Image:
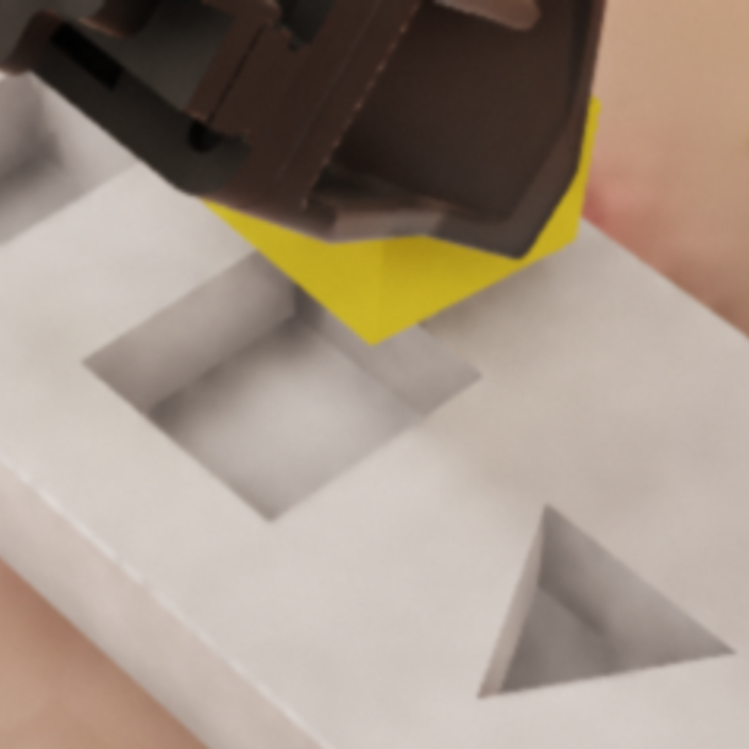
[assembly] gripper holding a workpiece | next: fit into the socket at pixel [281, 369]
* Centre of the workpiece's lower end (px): (386, 219)
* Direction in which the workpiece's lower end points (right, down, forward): [-0.07, 0.59, 0.80]
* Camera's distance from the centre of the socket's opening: 30.0 cm
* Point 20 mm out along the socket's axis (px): (278, 238)
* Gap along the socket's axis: 8.7 mm
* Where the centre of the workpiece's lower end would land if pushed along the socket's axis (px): (384, 275)
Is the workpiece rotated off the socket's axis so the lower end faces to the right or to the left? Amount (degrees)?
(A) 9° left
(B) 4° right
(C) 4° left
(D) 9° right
C
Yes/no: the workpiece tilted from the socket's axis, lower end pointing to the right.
No
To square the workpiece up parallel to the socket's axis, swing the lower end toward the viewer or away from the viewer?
Away
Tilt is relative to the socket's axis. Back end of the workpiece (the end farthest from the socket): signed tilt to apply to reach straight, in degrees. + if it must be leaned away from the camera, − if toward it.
-4°
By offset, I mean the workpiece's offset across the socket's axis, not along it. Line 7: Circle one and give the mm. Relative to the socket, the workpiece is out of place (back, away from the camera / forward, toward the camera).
Back, away from the camera, 15.5 mm
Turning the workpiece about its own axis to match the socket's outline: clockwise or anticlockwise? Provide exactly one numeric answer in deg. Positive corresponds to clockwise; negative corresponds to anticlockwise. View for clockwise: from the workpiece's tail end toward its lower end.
-3
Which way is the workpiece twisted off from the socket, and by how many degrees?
Clockwise, 3°
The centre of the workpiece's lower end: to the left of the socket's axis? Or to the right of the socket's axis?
Right
